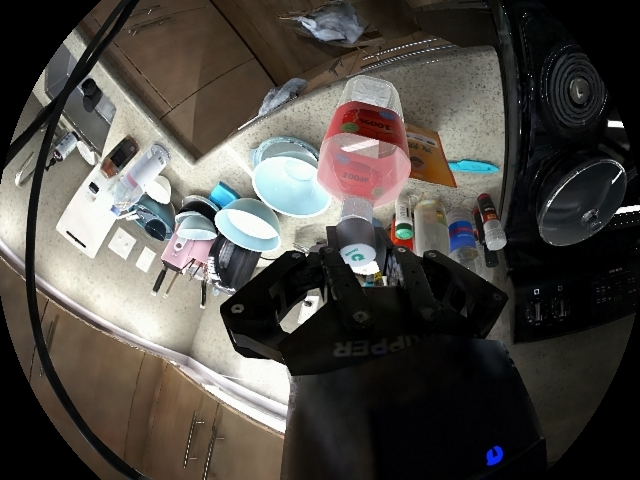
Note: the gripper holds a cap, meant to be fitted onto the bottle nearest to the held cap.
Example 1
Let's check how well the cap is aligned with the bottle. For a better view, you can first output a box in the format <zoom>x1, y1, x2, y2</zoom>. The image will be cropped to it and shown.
<zoom>310, 190, 410, 290</zoom>
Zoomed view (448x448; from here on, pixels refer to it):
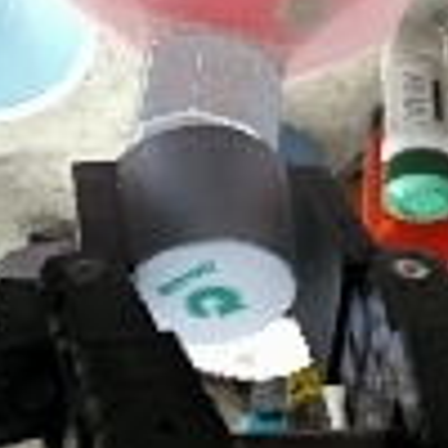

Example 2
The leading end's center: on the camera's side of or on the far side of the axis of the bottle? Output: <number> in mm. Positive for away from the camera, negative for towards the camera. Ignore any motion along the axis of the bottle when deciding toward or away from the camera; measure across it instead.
-0.1

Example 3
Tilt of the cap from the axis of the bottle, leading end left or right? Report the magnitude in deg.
Left, 12 degrees

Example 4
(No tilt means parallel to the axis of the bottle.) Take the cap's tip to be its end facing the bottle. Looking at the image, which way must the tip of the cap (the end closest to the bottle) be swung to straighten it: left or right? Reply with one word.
right

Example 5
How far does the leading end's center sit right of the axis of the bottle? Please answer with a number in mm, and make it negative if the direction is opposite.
0.1

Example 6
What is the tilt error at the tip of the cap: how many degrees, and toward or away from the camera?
8° away from the camera
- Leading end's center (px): [194, 191]
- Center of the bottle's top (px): [198, 158]
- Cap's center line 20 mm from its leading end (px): [206, 282]
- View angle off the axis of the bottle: 53 degrees
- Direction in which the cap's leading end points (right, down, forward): [0.00, -0.75, 0.66]
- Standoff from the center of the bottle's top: 7.3 mm
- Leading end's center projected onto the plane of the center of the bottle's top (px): [199, 158]
